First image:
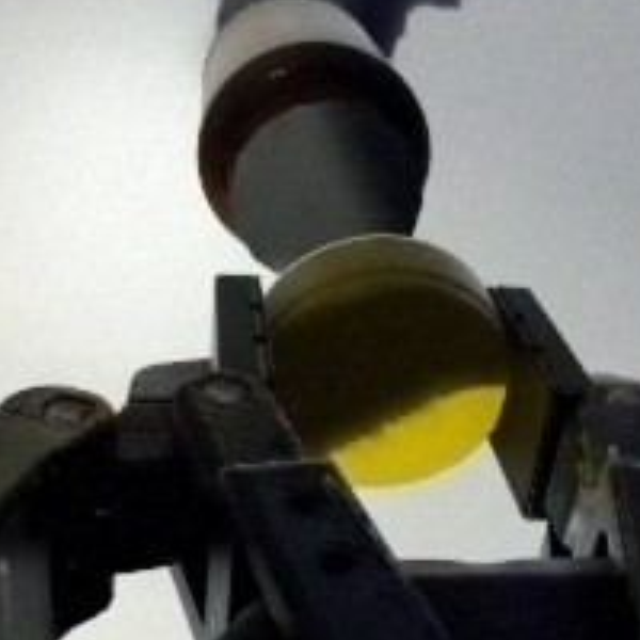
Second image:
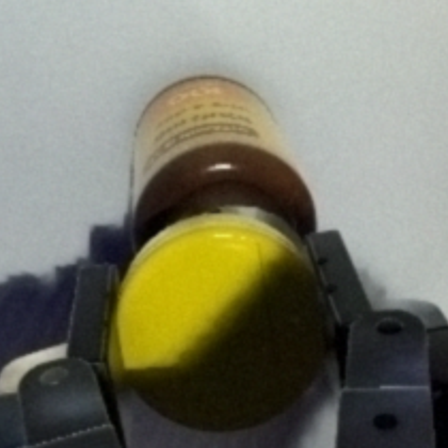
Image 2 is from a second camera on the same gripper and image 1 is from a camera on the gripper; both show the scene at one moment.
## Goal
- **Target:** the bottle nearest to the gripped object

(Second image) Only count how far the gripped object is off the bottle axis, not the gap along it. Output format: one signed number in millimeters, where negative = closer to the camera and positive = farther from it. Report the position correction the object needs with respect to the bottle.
11.6
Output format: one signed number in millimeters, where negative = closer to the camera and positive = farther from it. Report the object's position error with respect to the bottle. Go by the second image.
-11.6
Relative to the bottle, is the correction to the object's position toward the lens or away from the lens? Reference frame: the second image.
Away from the lens
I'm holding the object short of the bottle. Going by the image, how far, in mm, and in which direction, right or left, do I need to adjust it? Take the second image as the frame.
4.6 mm, right
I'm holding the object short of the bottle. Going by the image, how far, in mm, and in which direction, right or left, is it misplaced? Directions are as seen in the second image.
4.6 mm, left
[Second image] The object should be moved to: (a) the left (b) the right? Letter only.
b
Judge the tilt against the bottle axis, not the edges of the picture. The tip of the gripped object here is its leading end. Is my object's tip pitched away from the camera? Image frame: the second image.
Yes.
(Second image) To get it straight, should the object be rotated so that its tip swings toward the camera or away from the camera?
Toward the camera
